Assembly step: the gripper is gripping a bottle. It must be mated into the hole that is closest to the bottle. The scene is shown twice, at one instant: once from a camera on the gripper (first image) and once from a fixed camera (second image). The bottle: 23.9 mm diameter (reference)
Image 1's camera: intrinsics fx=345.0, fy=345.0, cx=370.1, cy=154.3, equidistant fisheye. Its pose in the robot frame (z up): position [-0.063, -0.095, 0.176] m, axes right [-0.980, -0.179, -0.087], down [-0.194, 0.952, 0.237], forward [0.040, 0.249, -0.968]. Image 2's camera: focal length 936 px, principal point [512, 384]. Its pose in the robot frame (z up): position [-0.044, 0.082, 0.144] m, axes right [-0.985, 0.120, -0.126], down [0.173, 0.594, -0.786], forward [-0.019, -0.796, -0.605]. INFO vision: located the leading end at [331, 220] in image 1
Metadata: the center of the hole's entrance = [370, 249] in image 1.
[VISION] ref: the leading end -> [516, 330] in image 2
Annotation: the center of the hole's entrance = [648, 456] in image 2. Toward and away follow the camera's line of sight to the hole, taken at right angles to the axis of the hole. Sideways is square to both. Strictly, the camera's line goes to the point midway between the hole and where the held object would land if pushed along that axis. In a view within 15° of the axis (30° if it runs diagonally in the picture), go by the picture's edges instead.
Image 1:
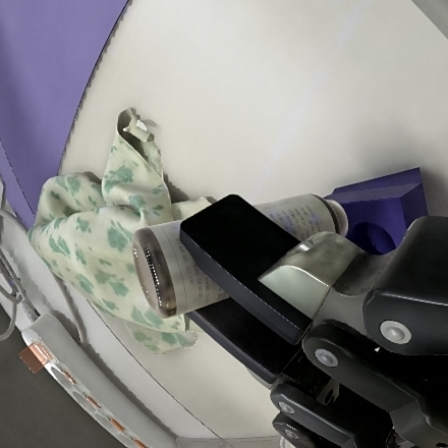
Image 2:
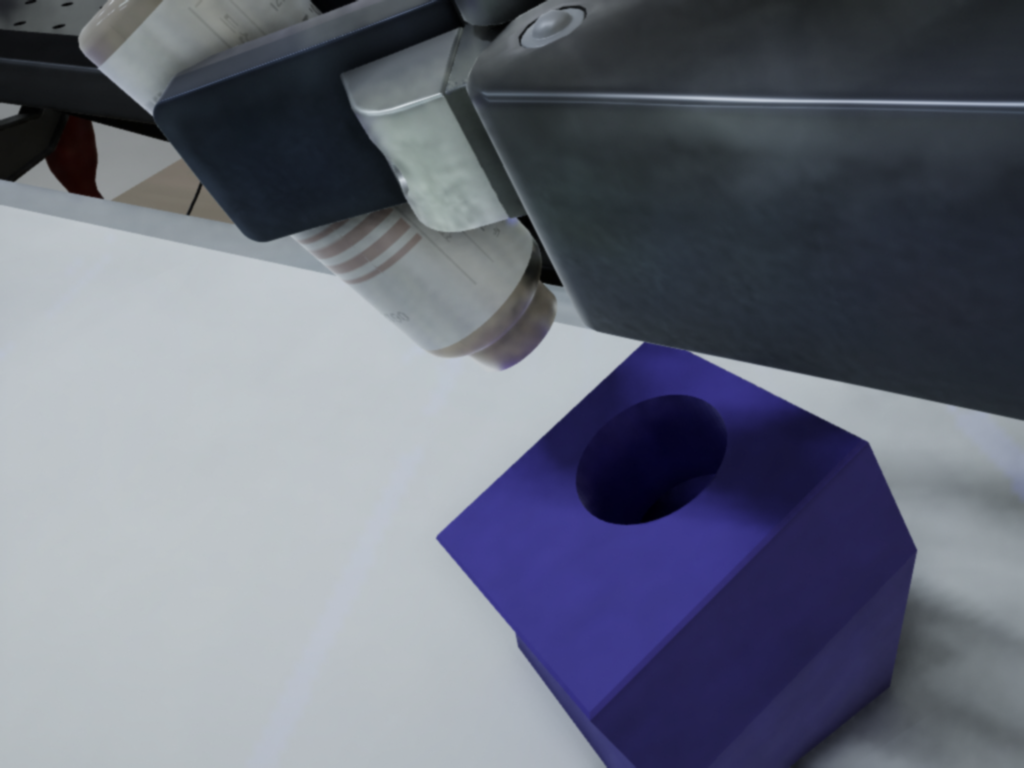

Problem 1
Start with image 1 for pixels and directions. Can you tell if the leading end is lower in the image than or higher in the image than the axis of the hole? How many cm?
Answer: higher, 1.8 cm

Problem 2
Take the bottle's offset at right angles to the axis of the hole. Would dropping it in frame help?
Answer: Yes

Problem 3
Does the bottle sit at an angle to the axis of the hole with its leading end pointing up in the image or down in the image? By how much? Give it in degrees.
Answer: down, 8°

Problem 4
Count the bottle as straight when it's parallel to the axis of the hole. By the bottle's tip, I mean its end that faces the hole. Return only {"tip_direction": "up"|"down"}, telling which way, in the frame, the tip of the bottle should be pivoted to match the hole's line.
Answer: {"tip_direction": "up"}

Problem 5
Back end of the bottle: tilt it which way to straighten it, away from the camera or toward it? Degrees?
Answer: Toward the camera, 6°

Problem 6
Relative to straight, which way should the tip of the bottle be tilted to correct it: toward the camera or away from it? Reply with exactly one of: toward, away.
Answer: away
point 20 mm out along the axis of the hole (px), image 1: [345, 268]
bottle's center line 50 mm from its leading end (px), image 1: [210, 258]
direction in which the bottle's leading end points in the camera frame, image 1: [0.60, -0.08, 0.80]
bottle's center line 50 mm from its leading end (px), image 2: [269, 93]
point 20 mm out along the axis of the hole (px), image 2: [589, 368]
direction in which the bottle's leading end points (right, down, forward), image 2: [0.64, 0.58, 0.51]
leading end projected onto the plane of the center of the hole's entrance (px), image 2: [575, 413]
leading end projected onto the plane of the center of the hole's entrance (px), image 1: [358, 206]
